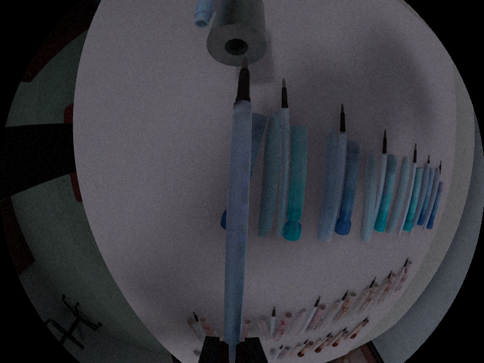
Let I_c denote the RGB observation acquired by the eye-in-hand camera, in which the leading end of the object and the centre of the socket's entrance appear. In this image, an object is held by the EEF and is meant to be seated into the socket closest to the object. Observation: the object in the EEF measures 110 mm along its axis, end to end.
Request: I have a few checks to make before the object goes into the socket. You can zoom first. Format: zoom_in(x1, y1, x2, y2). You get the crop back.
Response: zoom_in(180, 0, 320, 140)
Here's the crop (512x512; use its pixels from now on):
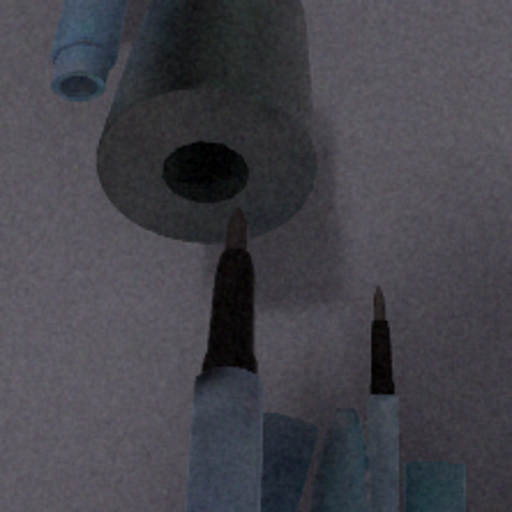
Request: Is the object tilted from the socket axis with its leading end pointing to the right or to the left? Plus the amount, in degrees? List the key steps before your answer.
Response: Leading end at (238, 209)
20 mm back along its center line: (229, 374)
If it were straight, that would be at (228, 373)
The difference has a component of 1.1 px to the right
At about 12.72 px/mm, that's 1.1 / 12.72 = 0.1 mm
Its tail end leans asin(0.1 / 20) = 0° that way
Answer: 0°
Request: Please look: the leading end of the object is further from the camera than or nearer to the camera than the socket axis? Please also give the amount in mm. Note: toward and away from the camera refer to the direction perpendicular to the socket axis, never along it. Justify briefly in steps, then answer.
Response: Leading end at (238, 209), socket at (205, 173)
Gap along the axis ≈ 8.3 mm
Pushed straight in, it lands at (241, 161)
Its miss has a component of 15.3 px nearer to the camera
Scale that way ≈ 6.93 px/mm
Offset = 15.3 / 6.93 = 2.2 mm
Answer: 2.2 mm nearer
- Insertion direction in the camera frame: [0.05, -0.99, 0.11]
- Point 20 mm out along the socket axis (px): (190, 308)
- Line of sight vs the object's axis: 42°
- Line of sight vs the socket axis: 38°
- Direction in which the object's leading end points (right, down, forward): [0.05, -0.99, 0.10]
